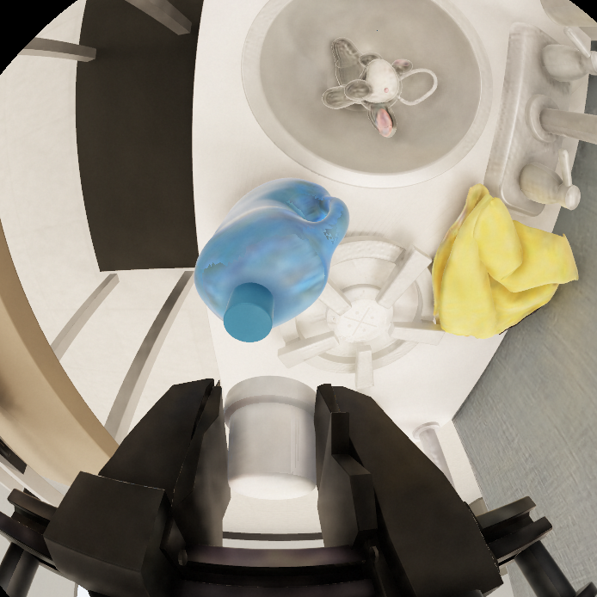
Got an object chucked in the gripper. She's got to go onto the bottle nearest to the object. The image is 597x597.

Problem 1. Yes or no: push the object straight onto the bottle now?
No. Shift the object 10 mm to the left and 7 mm toward the viewer. Then guide it straight on.
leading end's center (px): (273, 404)
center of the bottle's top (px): (247, 324)
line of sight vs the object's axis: 56°
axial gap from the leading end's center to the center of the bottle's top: 23 mm
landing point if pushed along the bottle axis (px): (275, 345)
